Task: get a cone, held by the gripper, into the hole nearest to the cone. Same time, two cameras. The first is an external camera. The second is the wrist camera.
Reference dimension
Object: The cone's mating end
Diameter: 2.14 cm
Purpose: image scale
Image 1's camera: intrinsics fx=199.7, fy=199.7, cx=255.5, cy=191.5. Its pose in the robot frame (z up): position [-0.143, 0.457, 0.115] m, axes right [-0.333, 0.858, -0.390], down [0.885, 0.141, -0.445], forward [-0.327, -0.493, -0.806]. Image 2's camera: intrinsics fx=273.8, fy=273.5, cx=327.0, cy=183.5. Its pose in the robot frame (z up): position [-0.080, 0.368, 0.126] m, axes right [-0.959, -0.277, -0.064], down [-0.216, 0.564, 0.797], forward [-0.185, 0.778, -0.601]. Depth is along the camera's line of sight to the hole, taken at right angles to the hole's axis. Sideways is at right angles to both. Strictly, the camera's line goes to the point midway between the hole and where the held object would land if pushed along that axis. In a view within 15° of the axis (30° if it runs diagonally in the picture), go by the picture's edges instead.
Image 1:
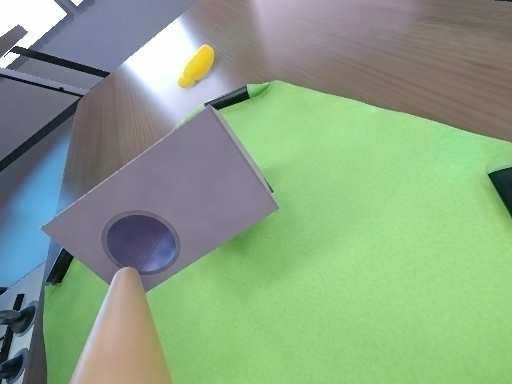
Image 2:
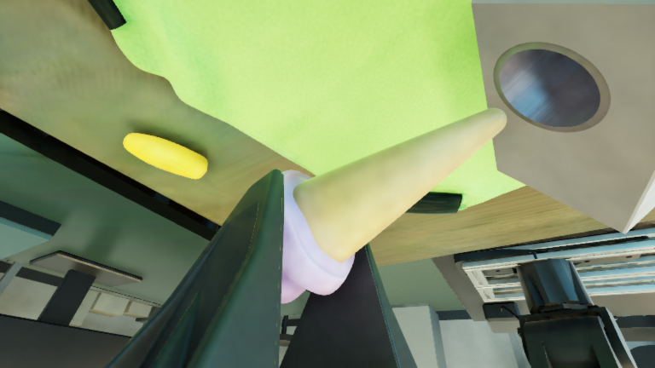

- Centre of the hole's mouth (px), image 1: (141, 244)
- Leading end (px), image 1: (126, 269)
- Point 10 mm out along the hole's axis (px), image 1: (126, 263)
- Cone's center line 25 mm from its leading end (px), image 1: (120, 366)
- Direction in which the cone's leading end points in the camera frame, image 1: [-0.43, -0.51, 0.74]
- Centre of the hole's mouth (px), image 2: (543, 91)
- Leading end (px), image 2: (504, 113)
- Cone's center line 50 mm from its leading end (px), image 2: (338, 210)
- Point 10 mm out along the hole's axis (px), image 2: (511, 119)
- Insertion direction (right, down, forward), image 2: [0.73, -0.68, 0.00]
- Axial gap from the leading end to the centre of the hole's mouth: 10.1 mm
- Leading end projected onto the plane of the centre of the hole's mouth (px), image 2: (536, 84)
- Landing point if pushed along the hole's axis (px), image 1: (141, 249)
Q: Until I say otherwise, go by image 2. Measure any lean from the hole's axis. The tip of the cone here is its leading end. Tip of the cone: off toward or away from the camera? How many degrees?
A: Toward, 21°
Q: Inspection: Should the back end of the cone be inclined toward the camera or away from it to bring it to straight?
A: The back end should be inclined 21° toward the camera.
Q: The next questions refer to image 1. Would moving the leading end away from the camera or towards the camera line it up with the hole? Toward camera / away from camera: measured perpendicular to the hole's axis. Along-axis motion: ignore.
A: Towards
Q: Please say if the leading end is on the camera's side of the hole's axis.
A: No
